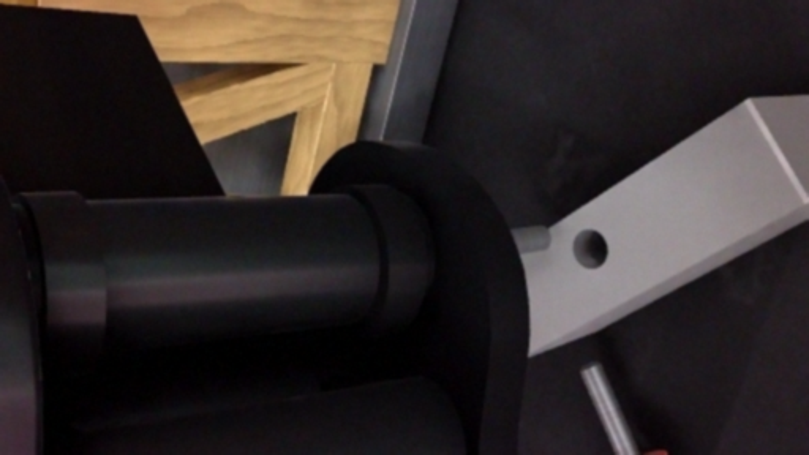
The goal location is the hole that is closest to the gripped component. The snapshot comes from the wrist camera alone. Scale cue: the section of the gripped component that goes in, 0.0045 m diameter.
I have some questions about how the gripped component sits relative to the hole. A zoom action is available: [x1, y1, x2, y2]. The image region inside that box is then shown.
[450, 150, 620, 320]
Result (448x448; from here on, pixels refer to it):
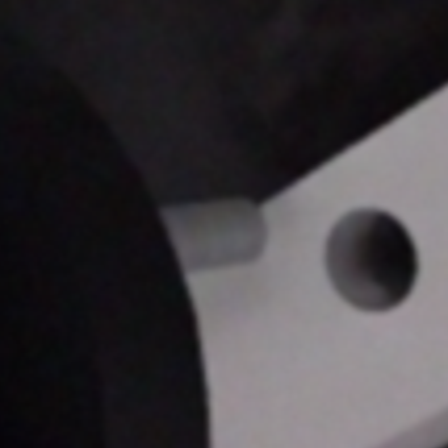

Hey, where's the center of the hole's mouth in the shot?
x=370, y=260

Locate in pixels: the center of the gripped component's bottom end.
x=250, y=230

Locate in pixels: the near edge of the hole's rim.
x=415, y=249

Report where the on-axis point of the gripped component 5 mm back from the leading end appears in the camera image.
x=199, y=237

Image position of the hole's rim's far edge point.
x=326, y=270

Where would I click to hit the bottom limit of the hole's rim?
x=383, y=311

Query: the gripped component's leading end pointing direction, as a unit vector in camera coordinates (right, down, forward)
[0.76, -0.09, 0.64]

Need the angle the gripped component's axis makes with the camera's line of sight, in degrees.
42°

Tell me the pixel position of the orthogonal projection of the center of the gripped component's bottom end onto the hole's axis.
x=354, y=264

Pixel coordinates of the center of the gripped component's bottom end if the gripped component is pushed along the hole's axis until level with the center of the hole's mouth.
x=267, y=226

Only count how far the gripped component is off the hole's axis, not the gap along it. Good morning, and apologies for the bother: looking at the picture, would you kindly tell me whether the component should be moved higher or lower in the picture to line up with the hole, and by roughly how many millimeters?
Lower, by 3.8 mm

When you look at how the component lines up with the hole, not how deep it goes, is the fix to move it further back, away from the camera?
No

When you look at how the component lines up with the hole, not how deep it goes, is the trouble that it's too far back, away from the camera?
Yes

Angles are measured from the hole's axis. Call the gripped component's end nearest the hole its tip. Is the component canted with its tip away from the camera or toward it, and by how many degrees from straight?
Tip toward the camera, 7°

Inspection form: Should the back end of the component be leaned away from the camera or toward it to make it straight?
The back end should be leaned 7° toward the camera.

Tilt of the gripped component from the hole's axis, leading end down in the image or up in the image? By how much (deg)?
Down, 3°
